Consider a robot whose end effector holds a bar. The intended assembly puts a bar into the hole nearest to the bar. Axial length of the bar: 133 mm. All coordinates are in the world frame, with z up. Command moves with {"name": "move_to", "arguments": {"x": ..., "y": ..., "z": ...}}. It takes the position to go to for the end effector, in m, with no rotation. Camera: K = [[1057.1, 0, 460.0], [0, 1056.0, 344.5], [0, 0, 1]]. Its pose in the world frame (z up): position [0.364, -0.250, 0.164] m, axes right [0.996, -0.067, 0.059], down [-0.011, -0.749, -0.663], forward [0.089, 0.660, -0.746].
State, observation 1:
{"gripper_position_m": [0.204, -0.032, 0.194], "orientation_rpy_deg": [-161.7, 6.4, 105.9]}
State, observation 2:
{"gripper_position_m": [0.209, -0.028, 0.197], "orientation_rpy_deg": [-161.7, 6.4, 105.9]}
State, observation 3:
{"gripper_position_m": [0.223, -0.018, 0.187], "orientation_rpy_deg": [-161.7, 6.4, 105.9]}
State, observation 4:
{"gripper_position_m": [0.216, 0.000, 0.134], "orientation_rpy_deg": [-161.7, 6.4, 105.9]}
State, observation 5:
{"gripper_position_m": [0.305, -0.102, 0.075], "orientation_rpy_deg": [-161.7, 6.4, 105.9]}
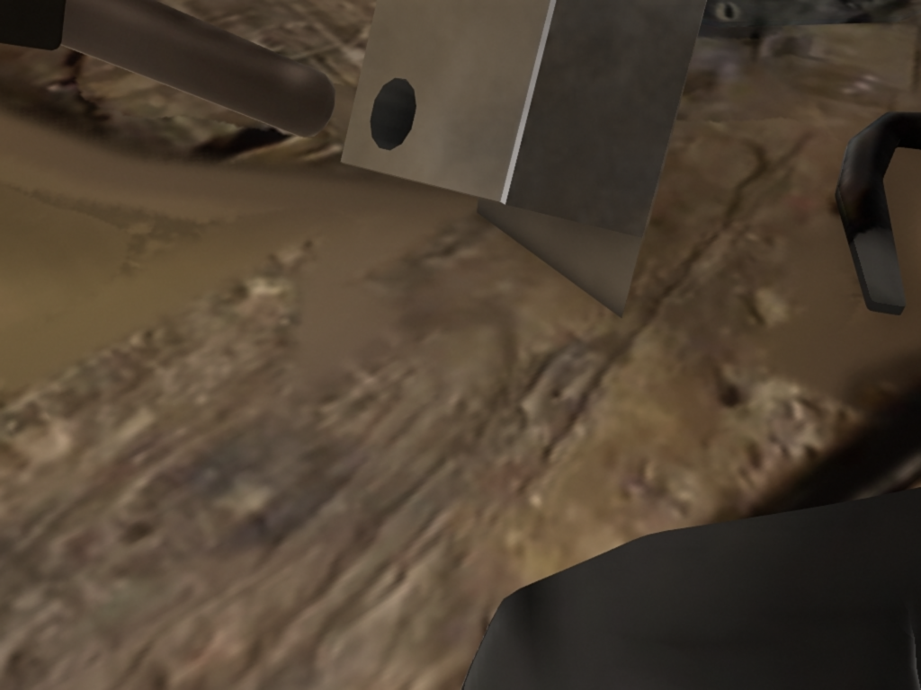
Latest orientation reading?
[-161.7, 6.4, 105.9]

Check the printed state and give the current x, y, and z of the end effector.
[0.305, -0.102, 0.075]

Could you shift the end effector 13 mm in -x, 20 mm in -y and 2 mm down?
{"name": "move_to", "arguments": {"x": 0.292, "y": -0.122, "z": 0.073}}
